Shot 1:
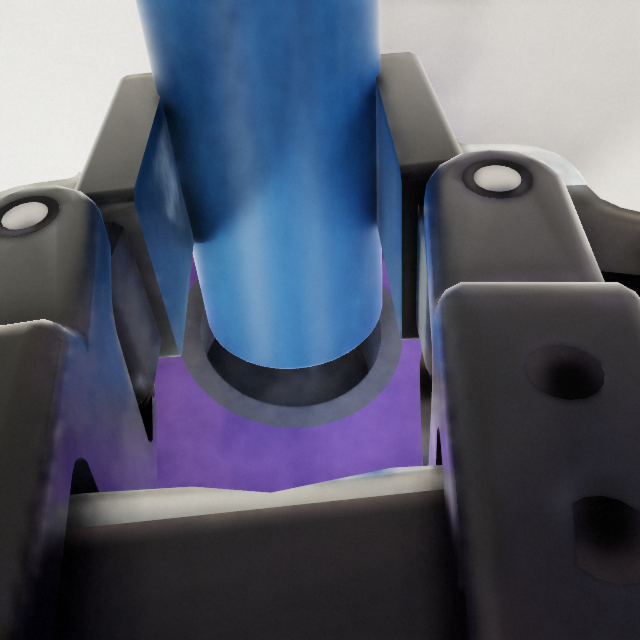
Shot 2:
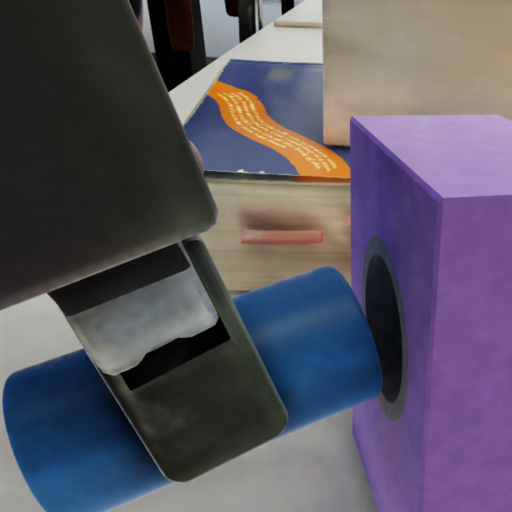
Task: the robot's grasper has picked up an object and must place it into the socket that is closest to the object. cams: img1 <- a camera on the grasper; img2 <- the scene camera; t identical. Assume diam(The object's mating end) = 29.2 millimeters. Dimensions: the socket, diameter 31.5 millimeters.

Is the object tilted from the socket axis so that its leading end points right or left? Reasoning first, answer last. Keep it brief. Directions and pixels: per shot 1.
Leading end at (295, 308)
50 mm back along its center line: (260, 4)
If it were straight, that would be at (324, 47)
The difference has a component of 71.8 px left
At about 8.57 px/mm, that's 71.8 / 8.57 = 8.4 mm
Its rear end leans asin(8.4 / 50) = 10° that way, so its leading end points right
=> right
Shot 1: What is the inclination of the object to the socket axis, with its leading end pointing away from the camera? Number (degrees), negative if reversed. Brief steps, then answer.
If it were straight, the object would be seen about 36° from end-on
It's seen about 48° from end-on
Its rear end leans 48 - 36 = 12° away from the camera, so its leading end points towards the camera
=> -12
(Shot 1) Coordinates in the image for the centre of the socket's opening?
(291, 326)
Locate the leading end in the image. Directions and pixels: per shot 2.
(354, 330)
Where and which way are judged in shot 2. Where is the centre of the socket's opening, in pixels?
(382, 328)
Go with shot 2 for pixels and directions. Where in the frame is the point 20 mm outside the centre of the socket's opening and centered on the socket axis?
(285, 339)
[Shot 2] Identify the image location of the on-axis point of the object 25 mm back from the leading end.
(236, 374)
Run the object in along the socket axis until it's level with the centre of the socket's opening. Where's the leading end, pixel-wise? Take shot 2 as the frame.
(381, 327)
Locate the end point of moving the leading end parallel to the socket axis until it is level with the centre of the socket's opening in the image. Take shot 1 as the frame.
(293, 327)
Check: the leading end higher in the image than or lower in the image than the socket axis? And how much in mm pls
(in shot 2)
0.3 mm higher
